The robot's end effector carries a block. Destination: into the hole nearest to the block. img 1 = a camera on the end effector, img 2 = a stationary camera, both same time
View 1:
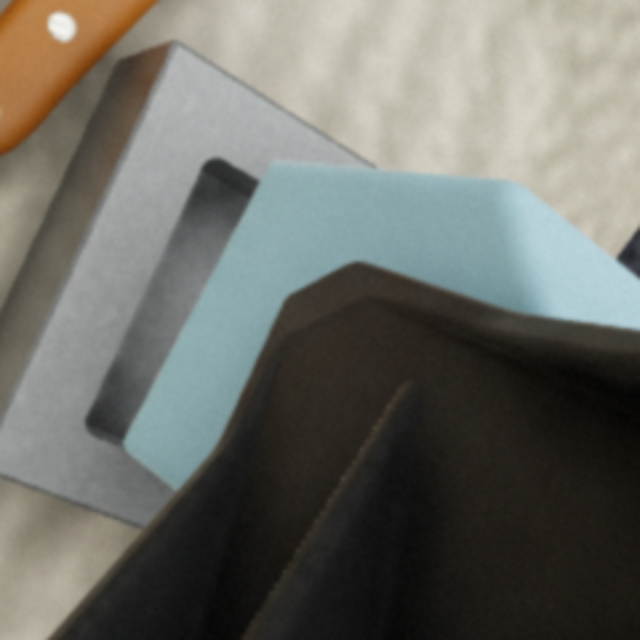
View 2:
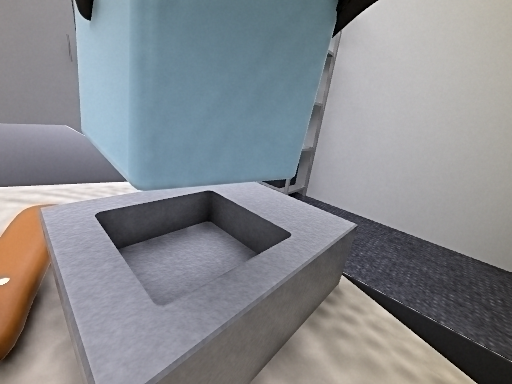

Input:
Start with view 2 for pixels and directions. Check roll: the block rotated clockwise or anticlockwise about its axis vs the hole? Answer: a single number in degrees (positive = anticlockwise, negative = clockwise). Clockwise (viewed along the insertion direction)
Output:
-3
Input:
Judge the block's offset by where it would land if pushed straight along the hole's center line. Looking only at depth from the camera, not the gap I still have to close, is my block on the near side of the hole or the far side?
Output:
It's on the near side.
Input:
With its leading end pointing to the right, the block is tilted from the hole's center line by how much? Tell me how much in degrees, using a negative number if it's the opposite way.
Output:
-4
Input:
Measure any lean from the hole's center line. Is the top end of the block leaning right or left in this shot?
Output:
Right.
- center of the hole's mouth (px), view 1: (266, 350)
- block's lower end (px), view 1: (311, 367)
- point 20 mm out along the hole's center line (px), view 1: (316, 366)
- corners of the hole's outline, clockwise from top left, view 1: (209, 151), (428, 279), (317, 526), (80, 430)
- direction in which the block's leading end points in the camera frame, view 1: [-0.49, -0.23, 0.84]
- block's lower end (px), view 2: (190, 158)
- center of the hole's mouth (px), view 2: (195, 224)
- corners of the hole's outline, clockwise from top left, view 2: (92, 213), (210, 189), (294, 234), (158, 309)
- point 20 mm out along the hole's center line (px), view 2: (197, 170)
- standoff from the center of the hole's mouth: 24.4 mm
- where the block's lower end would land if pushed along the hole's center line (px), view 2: (188, 227)
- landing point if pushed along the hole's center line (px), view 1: (249, 347)
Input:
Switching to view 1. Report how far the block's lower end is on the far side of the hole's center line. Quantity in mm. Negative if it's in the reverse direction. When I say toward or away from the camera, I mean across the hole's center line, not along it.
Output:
-3.3
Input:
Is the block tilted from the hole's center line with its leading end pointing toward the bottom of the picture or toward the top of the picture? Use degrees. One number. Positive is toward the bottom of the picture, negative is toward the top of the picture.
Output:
-3
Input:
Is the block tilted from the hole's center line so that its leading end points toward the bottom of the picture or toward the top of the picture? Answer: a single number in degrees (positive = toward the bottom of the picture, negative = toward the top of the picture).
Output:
-3
